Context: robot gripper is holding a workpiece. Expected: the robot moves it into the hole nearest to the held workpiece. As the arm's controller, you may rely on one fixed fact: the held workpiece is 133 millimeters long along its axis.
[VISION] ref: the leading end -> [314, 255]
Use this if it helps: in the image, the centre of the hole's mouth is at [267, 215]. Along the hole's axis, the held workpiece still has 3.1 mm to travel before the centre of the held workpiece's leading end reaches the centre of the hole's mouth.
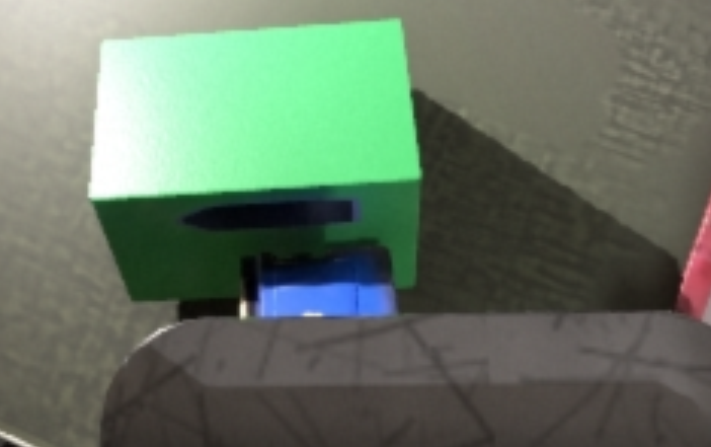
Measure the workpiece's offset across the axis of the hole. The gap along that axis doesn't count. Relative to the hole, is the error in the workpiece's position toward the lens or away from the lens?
Away from the lens
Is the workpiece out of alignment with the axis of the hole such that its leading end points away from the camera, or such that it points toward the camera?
away
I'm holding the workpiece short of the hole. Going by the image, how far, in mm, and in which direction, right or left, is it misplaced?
9.9 mm, right
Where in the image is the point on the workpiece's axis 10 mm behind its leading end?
[316, 289]
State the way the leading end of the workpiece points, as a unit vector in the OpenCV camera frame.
[0.01, -0.63, 0.78]
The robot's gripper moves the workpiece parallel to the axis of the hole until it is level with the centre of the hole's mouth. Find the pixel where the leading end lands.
[313, 242]
